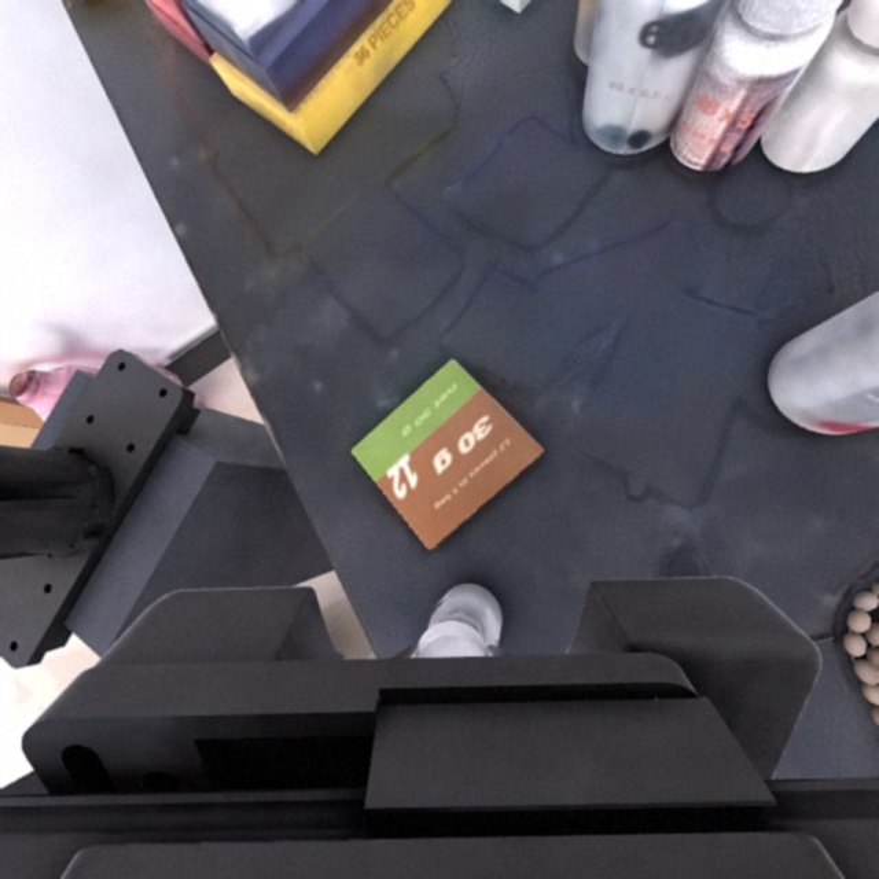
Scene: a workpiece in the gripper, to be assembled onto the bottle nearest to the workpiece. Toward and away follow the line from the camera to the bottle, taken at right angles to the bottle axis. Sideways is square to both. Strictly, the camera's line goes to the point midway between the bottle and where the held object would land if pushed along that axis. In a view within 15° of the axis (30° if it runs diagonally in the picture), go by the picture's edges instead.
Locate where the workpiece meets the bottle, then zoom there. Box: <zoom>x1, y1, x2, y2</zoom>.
<zoom>370, 540, 530, 700</zoom>
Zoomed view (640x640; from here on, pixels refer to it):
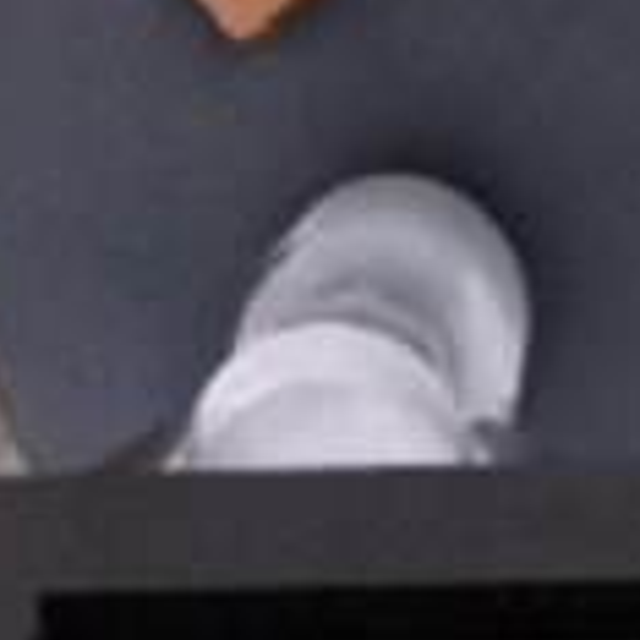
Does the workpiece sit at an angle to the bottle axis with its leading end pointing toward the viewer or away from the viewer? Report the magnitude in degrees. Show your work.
Leading end at x=328, y=455
10 mm back along its center line: x=329, y=521
If it were straight, that would be at x=309, y=498
The difference has a component of 12.1 px away from the viewer
At about 11.61 px/mm, that's 12.1 / 11.61 = 1.0 mm
Its back end leans asin(1.0 / 10) = 6° that way, so its leading end points toward the viewer
Final answer: 6° toward
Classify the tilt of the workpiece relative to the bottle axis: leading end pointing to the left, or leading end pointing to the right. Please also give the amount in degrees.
14° left
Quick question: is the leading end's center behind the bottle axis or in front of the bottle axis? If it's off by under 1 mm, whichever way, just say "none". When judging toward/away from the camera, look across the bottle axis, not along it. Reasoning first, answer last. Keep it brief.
Leading end at x=328, y=455, bottle at x=349, y=417
Gap along the axis ≈ 11.6 mm
Pushed straight on, it lands at x=346, y=411
Its miss has a component of 3.5 px toward the viewer
Scale that way ≈ 10.04 px/mm
Offset = 3.5 / 10.04 = 0.3 mm
Final answer: none
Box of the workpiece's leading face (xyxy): [188, 316, 468, 592]
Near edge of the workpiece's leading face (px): x=385, y=327
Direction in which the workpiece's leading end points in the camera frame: [0.02, -0.04, 1.00]
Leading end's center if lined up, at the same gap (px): x=331, y=461
